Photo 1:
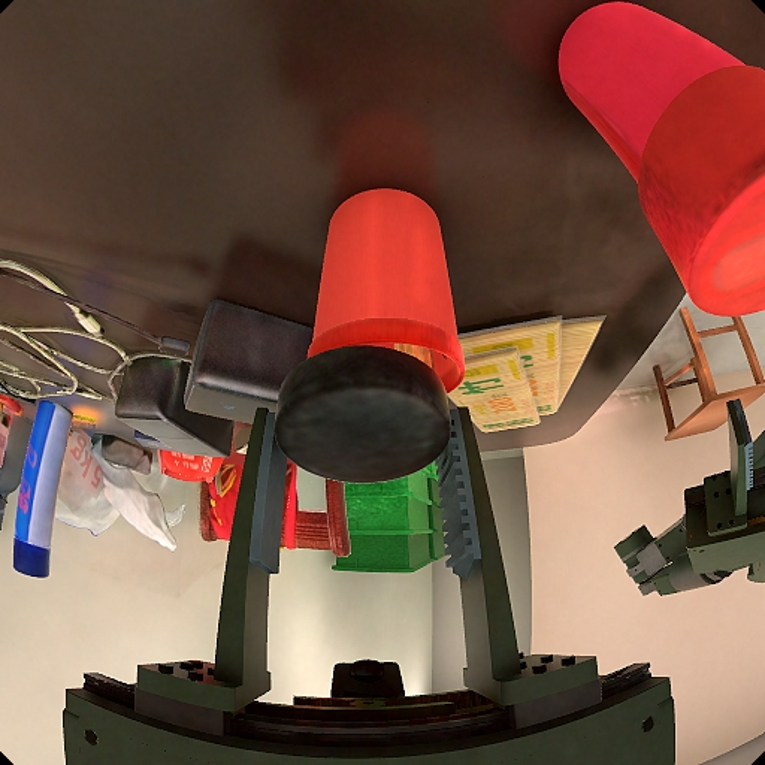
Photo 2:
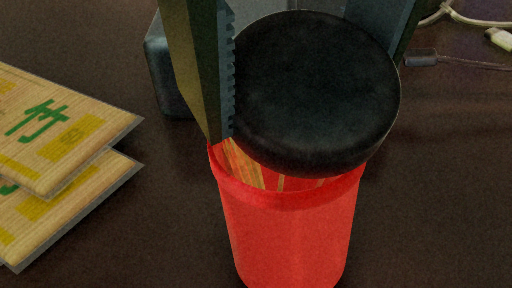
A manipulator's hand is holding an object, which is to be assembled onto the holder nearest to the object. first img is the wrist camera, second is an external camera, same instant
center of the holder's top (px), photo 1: [385, 380]
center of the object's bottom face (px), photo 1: [362, 409]
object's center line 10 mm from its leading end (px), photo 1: [362, 436]
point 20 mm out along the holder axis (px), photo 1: [386, 441]
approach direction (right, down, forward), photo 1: [0.00, -0.92, 0.40]
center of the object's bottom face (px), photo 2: [304, 100]
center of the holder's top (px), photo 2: [286, 133]
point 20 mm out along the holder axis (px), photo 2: [285, 81]
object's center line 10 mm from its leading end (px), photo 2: [311, 80]
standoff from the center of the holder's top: 9.8 mm
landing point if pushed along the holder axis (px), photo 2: [304, 124]
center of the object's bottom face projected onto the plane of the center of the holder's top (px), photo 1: [363, 380]

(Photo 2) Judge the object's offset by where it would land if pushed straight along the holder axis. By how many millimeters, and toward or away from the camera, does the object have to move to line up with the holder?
4.4 mm toward the camera.

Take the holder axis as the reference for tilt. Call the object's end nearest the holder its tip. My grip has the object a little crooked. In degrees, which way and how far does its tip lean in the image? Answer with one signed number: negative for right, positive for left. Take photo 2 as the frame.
9.4°

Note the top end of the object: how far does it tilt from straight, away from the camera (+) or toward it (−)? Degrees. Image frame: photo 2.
-17.9°

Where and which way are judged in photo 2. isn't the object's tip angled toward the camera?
no

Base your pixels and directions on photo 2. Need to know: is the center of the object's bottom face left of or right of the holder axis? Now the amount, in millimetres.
5.6 mm right

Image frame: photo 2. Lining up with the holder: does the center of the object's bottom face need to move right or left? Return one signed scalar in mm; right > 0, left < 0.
-5.6
